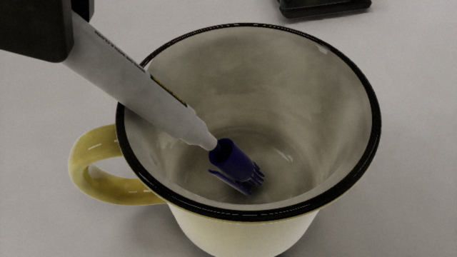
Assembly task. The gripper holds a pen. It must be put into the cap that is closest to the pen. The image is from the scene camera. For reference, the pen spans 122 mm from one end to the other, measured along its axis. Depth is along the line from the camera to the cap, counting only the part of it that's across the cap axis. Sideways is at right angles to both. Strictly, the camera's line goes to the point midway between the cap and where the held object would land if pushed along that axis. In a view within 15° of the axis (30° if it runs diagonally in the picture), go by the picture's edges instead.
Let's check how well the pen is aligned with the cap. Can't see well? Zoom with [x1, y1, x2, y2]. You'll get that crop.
[160, 110, 260, 210]
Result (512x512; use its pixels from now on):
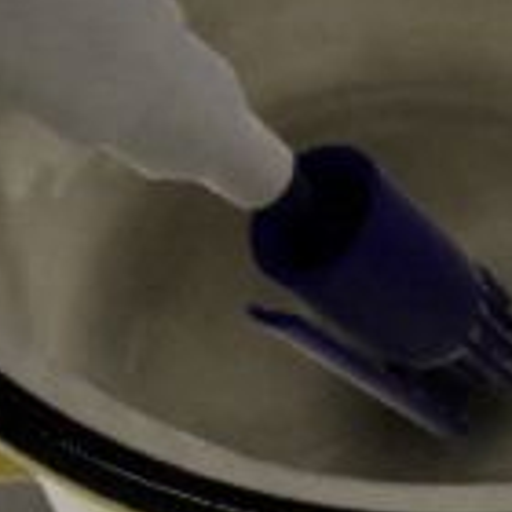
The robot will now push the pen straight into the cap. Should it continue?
Yes. It's lined up and straight, so guide it straight in.
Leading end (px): [307, 208]
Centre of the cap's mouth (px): [312, 211]
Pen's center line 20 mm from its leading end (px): [179, 113]
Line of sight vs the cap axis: 43°
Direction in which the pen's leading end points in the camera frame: [0.55, 0.48, 0.69]
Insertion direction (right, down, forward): [0.51, 0.50, 0.70]
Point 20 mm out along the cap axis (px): [193, 114]
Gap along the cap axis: 0.8 mm
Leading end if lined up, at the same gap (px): [307, 208]
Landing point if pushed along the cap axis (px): [312, 212]
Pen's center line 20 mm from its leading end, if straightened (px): [187, 110]
